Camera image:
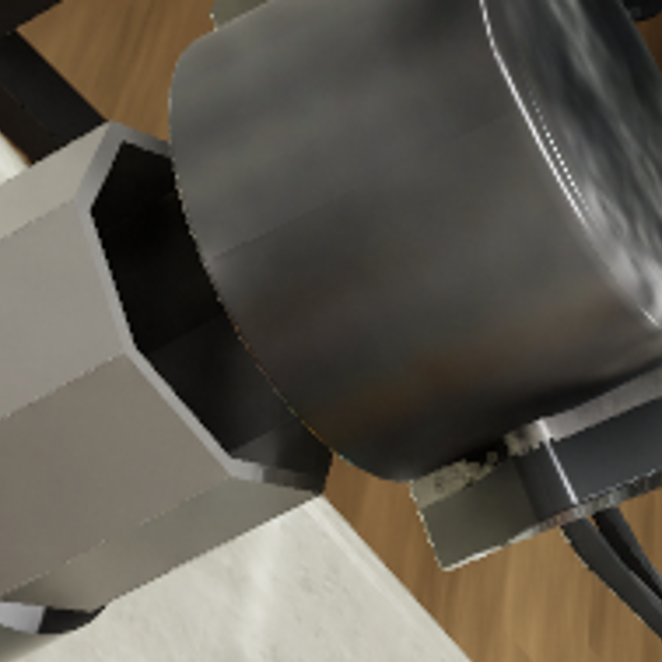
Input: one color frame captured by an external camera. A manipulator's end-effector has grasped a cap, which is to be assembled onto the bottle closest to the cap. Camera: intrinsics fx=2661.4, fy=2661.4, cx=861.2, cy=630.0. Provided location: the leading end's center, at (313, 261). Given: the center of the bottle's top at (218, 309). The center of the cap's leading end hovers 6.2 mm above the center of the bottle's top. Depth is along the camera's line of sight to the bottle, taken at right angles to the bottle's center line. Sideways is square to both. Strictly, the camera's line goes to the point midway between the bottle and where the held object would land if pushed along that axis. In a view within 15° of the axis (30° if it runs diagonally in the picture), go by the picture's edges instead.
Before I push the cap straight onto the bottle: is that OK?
No. Swing the cap's back end 3° up in the image, pivoting on its leading end. Move the cap 4 mm towards the camera. Then slide it straight on.
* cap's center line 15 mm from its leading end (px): (498, 173)
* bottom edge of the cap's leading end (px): (426, 480)
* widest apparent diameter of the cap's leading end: 492 px
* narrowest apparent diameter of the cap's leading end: 196 px
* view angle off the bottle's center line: 63°
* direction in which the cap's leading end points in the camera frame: [-0.89, 0.36, 0.27]
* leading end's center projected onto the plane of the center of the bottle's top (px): (240, 300)
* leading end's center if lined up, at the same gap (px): (292, 269)
